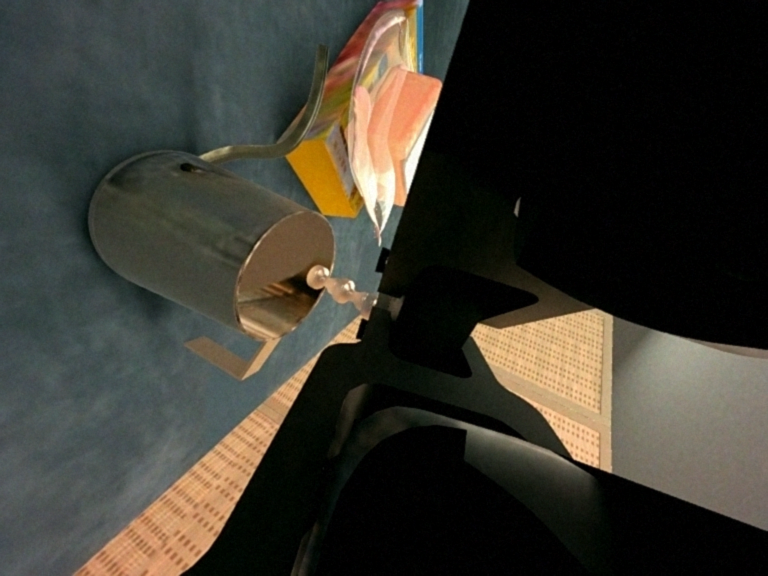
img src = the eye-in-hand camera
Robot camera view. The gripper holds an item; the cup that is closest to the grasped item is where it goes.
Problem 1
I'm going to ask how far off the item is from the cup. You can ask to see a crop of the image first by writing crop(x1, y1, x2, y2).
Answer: crop(230, 130, 450, 350)
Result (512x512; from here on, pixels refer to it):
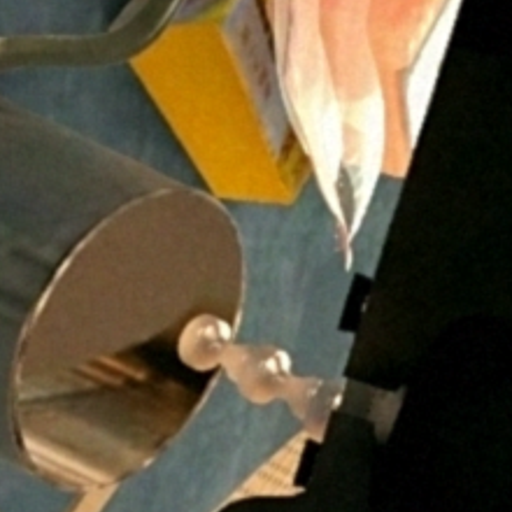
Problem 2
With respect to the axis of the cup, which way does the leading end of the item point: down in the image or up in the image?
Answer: up
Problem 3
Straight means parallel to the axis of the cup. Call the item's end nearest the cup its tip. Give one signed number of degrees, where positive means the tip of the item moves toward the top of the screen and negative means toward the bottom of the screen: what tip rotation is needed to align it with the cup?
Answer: -3.0
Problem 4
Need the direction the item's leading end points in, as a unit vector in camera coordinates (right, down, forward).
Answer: [-0.83, -0.41, 0.39]
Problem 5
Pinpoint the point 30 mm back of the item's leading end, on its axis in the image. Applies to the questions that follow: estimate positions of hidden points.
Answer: (311, 399)
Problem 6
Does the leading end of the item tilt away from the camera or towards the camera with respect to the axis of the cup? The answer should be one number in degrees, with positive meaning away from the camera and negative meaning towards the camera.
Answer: +7.5
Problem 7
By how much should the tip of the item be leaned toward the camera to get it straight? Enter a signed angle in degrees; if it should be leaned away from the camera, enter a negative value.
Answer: 7.5°
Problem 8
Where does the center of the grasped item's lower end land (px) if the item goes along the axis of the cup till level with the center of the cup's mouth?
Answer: (175, 328)
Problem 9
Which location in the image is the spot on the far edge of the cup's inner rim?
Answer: (218, 373)
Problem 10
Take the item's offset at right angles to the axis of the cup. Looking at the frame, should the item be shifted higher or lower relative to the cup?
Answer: Lower
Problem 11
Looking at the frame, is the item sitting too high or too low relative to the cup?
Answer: Too high
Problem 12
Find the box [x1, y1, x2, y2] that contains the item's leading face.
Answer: [176, 312, 217, 363]
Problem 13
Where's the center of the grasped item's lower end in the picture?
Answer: (197, 338)
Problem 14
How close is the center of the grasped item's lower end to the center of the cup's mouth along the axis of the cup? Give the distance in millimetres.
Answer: 5.8 mm
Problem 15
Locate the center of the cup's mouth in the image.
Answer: (153, 345)
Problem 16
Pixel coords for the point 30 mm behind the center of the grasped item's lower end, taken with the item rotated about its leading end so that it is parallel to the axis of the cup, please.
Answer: (321, 395)
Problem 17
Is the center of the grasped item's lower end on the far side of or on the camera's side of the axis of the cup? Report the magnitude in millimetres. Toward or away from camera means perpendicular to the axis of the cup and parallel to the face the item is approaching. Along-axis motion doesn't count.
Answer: far side, 4.3 mm
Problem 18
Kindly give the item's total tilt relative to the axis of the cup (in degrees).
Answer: 8.0 degrees
